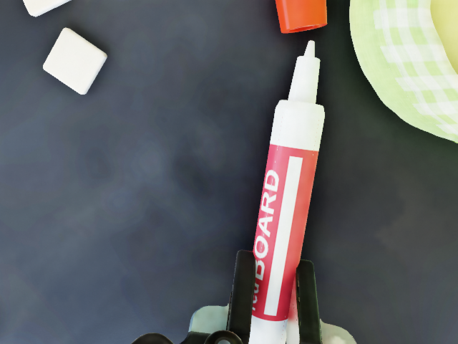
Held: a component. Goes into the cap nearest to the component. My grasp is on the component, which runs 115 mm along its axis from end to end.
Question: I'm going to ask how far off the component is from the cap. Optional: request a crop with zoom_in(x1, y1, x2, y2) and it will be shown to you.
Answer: zoom_in(240, 0, 370, 130)
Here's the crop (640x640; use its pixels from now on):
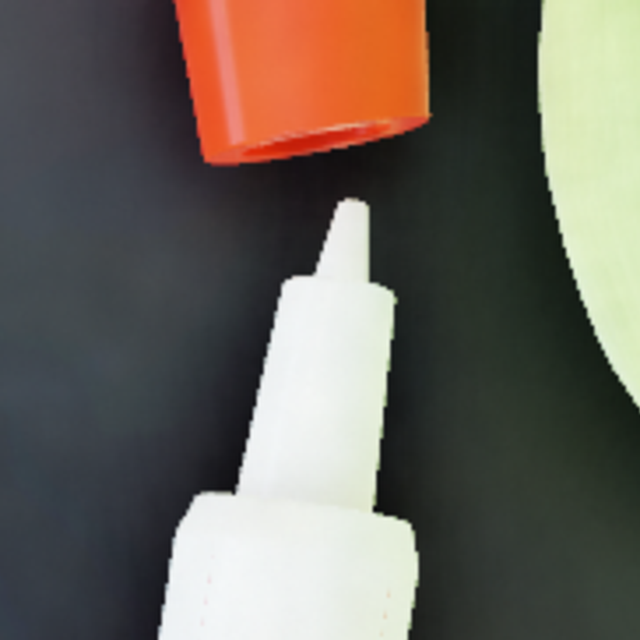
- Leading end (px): x=353, y=201
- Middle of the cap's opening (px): x=315, y=141
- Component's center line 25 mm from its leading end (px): x=296, y=548
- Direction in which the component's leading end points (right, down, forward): [0.14, -0.98, -0.12]
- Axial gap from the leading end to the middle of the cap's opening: 5 mm
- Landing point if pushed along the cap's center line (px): x=346, y=135

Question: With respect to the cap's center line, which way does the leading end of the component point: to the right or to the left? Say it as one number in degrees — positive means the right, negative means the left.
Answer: +16

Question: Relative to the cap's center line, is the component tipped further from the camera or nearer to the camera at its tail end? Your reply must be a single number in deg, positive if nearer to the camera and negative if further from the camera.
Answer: +9

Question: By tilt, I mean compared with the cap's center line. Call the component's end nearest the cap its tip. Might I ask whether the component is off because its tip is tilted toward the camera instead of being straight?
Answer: No
